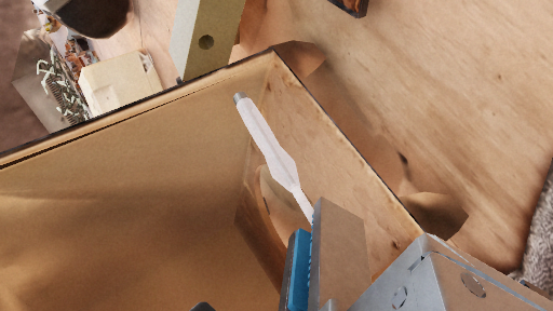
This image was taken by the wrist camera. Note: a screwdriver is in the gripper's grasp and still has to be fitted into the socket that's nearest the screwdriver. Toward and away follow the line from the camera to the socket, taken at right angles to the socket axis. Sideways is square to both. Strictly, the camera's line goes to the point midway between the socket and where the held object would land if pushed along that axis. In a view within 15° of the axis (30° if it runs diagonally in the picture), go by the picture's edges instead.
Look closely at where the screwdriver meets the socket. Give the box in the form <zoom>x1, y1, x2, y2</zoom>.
<zoom>150, 20, 300, 170</zoom>
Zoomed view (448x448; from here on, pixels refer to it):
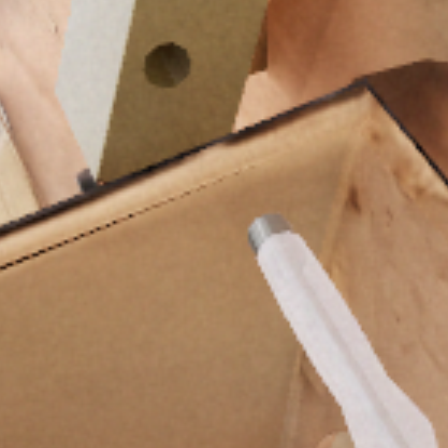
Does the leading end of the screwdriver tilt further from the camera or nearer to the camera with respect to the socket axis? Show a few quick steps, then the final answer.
Leading end at [267, 230]
50 mm back along its center line: [367, 397]
If it were straight, that would be at [358, 385]
The difference has a component of 15.3 px further from the camera
At about 4.04 px/mm, that's 15.3 / 4.04 = 3.8 mm
Its rear end leans asin(3.8 / 50) = 4° that way, so its leading end points nearer to the camera
=> Nearer
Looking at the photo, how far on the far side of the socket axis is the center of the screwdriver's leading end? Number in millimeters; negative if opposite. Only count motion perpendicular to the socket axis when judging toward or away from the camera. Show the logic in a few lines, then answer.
Leading end at [267, 230], socket at [167, 65]
Gap along the axis ≈ 70.6 mm
Pushed straight in, it lands at [171, 67]
Its miss has a component of 3.9 px further from the camera
Scale that way ≈ 3.87 px/mm
Offset = 3.9 / 3.87 = 1.0 mm
=> +1.0
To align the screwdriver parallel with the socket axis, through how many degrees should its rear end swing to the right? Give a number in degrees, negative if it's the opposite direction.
0
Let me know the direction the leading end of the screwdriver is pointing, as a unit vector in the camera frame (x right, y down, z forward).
[-0.40, -0.66, 0.63]
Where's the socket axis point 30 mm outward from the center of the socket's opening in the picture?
[204, 128]
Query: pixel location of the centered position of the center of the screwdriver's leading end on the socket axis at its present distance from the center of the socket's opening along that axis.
[262, 228]
